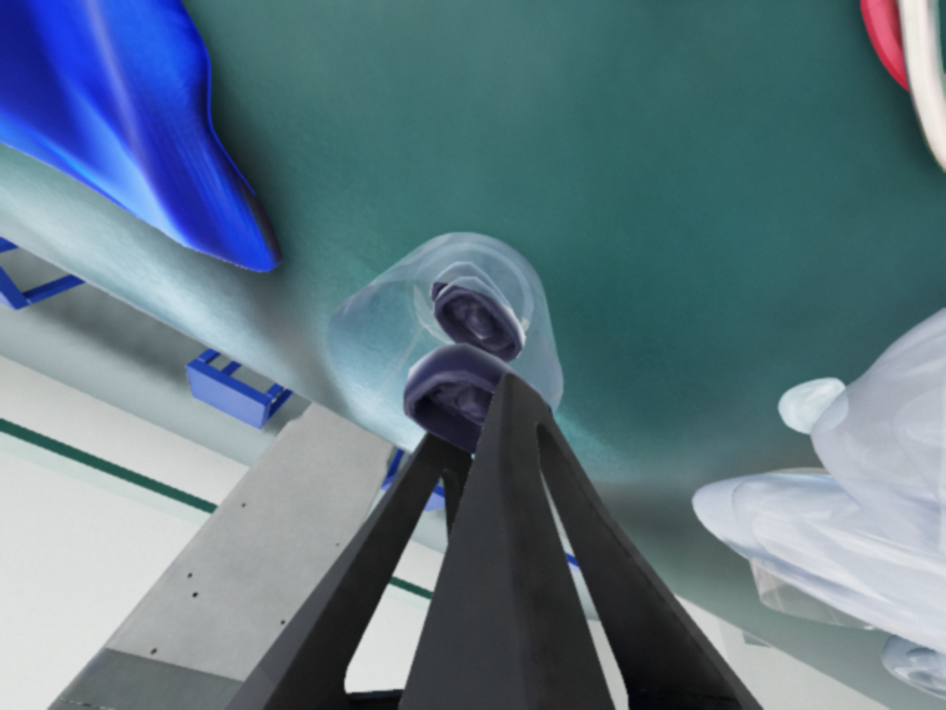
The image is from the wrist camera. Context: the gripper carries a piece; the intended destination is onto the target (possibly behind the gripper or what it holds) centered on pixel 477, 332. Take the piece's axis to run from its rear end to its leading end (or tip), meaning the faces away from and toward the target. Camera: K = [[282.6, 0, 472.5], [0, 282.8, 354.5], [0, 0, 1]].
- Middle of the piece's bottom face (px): [482, 392]
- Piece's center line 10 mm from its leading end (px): [482, 417]
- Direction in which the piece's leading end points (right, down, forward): [0.03, -0.69, 0.72]
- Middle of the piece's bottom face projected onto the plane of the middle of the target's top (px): [504, 312]
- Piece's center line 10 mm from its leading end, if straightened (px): [475, 417]
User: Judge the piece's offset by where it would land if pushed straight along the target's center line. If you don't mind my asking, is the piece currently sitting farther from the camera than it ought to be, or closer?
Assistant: closer
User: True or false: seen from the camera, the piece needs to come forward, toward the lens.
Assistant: False
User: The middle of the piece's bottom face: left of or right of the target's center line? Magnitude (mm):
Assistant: 9.3 mm right
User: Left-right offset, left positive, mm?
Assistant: -9.3 mm
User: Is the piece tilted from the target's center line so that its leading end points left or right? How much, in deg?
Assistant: 11.6° left
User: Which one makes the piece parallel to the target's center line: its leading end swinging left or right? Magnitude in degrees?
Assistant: 11.6° right
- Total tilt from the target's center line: 11.8°
